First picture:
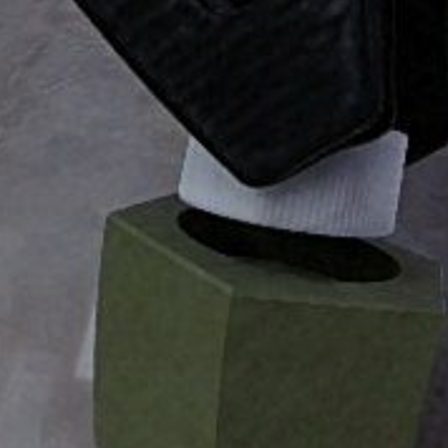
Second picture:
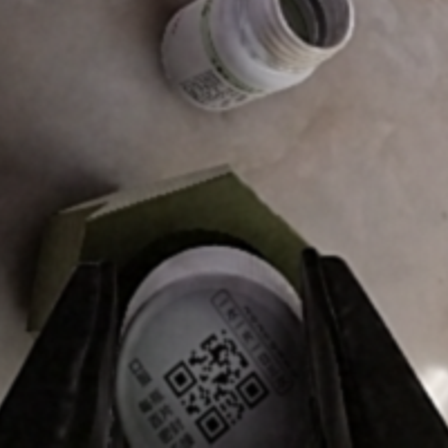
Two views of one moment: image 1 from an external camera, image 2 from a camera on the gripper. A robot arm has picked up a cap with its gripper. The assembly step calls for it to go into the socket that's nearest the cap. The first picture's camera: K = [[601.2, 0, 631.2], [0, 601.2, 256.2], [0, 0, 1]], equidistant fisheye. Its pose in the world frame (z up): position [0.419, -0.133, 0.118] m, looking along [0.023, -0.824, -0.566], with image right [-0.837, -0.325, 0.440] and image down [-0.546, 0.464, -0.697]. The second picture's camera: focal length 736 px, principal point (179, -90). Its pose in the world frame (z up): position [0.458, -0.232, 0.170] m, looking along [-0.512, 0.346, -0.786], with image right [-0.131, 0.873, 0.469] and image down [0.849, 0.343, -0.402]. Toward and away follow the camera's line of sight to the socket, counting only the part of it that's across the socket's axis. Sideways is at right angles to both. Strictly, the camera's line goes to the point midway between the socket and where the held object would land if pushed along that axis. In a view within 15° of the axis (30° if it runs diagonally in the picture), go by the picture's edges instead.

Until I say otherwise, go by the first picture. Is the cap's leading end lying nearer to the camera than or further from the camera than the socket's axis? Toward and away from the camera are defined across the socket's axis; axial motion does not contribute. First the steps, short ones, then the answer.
The first picture: leading end at (285, 211), socket at (290, 240)
The second picture: leading end at (216, 349), socket at (199, 339)
Let g be the gap along the axis, d the offset away from the first picture's camera, and s the offset to the right in the first picture
s ≈ -1.3 mm
In the first picture it looks 3.1 mm out along the axis: 0.97 g + 0.23 d = 3.1
In the second picture it looks 2.3 mm across the axis (right is positive): -0.86 d - 0.51 s = 2.3
Solving: g = 3.6 mm, d = -1.9 mm
=> nearer
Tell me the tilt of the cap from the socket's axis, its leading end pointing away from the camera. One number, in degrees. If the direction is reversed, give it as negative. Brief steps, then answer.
If it were straight, the cap would be seen about 79° from end-on
It's seen about 82° from end-on
Its rear end leans 82 - 79 = 3° further from the camera, so its leading end points nearer to the camera
=> -3
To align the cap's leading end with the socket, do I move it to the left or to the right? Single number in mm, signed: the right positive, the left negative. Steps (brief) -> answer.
Leading end at (285, 211), socket at (290, 240)
Gap along the axis ≈ 3.6 mm
Pushed straight in, it lands at (279, 241)
Its miss has a component of 10.5 px to the left
Scale that way ≈ 8.11 px/mm
Offset = 10.5 / 8.11 = 1.3 mm
=> 1.3
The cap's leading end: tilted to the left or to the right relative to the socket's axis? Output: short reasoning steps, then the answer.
Leading end at (285, 211)
10 mm back along its center line: (302, 125)
If it were straight, that would be at (307, 126)
The difference has a component of 5.3 px to the left
At about 8.39 px/mm, that's 5.3 / 8.39 = 0.6 mm
Its rear end leans asin(0.6 / 10) = 3° that way, so its leading end points to the right
=> right
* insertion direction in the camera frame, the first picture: [-0.31, 0.95, 0.10]
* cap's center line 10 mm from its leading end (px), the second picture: (216, 379)
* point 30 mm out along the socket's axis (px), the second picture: (197, 420)
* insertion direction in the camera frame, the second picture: [0.03, 0.28, 0.96]
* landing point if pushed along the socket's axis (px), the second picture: (216, 341)
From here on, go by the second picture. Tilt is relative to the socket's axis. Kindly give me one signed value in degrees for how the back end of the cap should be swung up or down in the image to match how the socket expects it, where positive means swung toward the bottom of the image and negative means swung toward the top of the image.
-5°
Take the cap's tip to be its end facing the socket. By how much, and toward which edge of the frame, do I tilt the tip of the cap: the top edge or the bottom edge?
5° toward the bottom edge
